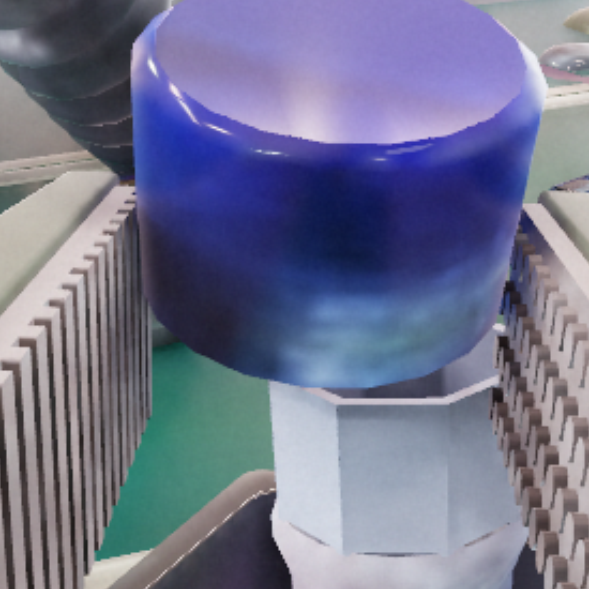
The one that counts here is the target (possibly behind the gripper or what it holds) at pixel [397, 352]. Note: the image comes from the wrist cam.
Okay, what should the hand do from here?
Tilt the grasped cap's top 7° left and 16° farther from the camera, pivoting on its lower end. Shift the grasped cap 7.4 mm right and 13.2 mm farther from the camera. Then push it straight on.
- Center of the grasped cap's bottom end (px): (321, 271)
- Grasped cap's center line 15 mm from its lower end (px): (334, 123)
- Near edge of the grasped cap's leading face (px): (314, 388)
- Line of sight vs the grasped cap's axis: 55°
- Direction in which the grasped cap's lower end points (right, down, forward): [-0.06, 0.68, 0.73]
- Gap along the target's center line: 13.9 mm
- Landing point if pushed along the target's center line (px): (328, 405)
